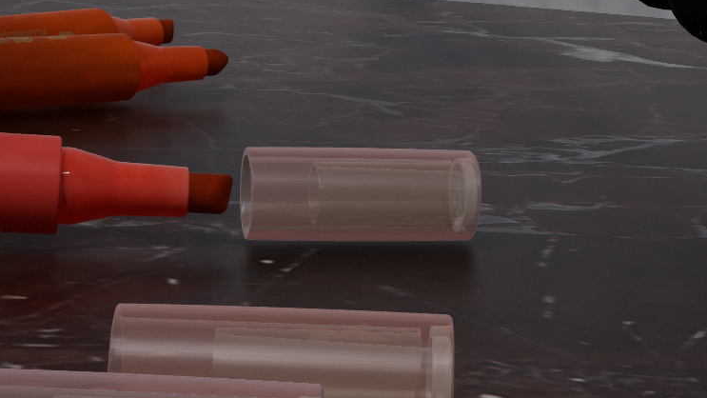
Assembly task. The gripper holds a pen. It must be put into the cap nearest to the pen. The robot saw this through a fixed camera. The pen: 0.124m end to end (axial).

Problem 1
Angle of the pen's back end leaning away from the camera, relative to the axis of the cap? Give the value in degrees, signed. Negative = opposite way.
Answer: -1

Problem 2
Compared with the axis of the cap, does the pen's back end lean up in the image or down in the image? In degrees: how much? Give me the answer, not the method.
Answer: 3° up

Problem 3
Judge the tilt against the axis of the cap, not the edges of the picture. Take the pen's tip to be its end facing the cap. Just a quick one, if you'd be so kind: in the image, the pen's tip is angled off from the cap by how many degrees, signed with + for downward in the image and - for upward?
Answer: +3°
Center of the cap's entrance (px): (245, 193)
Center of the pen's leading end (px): (232, 194)
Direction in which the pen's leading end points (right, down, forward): [0.98, 0.05, 0.21]
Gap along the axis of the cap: 2.4 mm
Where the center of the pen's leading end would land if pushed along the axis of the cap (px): (247, 194)
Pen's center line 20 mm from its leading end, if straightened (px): (100, 194)
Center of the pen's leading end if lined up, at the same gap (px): (230, 193)
